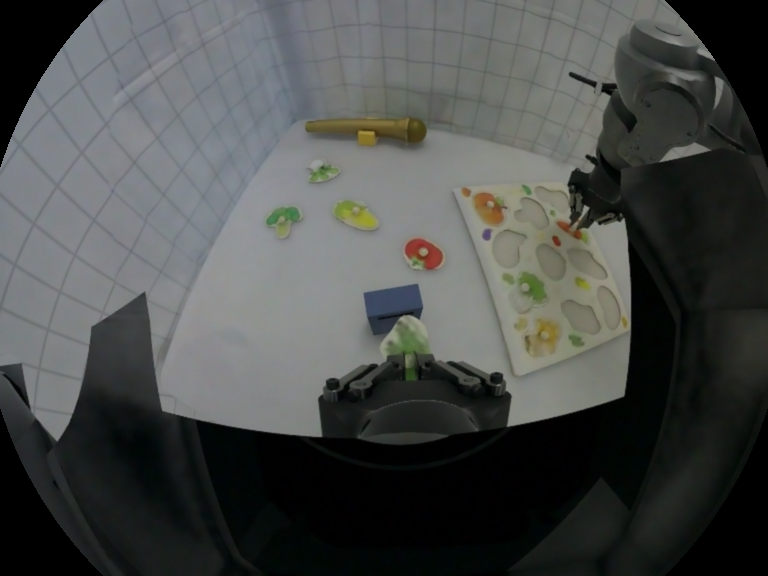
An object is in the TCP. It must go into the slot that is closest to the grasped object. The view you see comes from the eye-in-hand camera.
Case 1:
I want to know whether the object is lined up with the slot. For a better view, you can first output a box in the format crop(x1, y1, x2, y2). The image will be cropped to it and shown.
crop(320, 270, 470, 420)
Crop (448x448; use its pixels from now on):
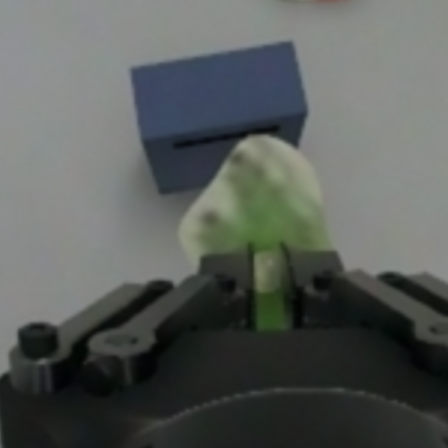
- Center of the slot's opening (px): [227, 137]

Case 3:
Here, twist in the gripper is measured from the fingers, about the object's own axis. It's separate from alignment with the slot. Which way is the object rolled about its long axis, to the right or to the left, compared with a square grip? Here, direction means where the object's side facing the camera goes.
Left

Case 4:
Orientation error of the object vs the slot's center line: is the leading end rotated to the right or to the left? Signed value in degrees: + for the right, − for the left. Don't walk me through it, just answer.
6
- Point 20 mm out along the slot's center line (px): [237, 193]
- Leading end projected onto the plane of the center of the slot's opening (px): [251, 102]

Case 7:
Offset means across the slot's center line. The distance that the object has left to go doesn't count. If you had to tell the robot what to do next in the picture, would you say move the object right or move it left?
I'd say move it left.

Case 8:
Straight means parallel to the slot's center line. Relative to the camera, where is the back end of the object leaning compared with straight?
Away from the camera
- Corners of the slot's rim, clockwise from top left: [172, 143], [281, 124], [280, 130], [174, 148]

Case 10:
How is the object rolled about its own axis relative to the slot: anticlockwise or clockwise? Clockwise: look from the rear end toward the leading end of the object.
Anticlockwise

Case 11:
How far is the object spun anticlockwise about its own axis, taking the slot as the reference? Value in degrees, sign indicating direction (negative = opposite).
11
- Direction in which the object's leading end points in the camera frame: [-0.08, -0.98, 0.20]

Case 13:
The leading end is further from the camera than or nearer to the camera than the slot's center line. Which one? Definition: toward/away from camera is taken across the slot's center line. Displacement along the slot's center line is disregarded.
Nearer
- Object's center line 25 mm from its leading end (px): [265, 219]
